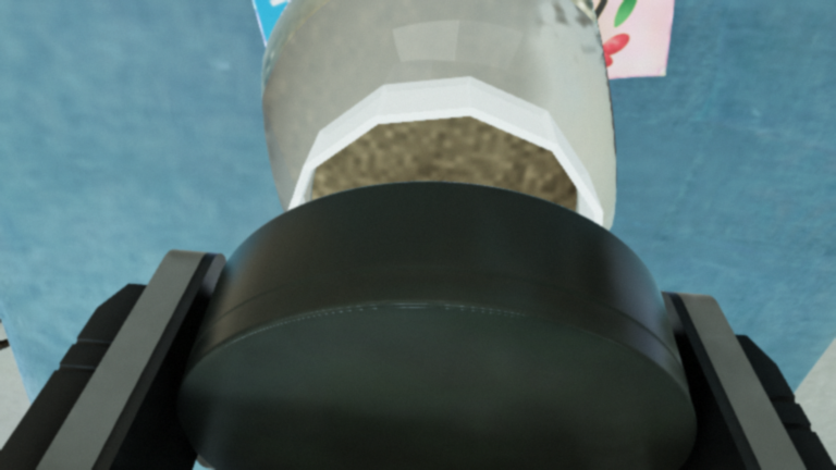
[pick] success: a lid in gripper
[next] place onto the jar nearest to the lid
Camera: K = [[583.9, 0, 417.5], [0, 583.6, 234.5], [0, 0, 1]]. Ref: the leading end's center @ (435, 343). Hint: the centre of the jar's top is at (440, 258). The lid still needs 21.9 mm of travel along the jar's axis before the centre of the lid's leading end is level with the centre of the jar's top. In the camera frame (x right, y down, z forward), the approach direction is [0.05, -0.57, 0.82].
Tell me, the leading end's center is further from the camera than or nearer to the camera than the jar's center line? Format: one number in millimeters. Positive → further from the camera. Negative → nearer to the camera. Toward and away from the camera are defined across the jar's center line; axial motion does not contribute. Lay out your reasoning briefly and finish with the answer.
Leading end at (435, 343), jar at (440, 258)
Gap along the axis ≈ 21.9 mm
Pushed straight on, it lands at (437, 256)
Its miss has a component of 2.1 px nearer to the camera
Scale that way ≈ 4.42 px/mm
Offset = 2.1 / 4.42 = 0.5 mm
=> -0.5
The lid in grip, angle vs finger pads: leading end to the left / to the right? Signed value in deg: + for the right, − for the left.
0
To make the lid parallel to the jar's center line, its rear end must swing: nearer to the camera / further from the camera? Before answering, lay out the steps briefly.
Leading end at (435, 343)
10 mm back along its center line: (432, 405)
If it were straight, that would be at (433, 396)
The difference has a component of 9.8 px further from the camera
At about 4.83 px/mm, that's 9.8 / 4.83 = 2.0 mm
Its rear end leans asin(2.0 / 10) = 12° that way, so its leading end points nearer to the camera
=> nearer
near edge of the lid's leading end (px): (439, 178)
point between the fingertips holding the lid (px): (436, 319)
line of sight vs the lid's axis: 57 degrees
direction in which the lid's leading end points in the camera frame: [0.05, -0.72, 0.69]
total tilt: 12 degrees
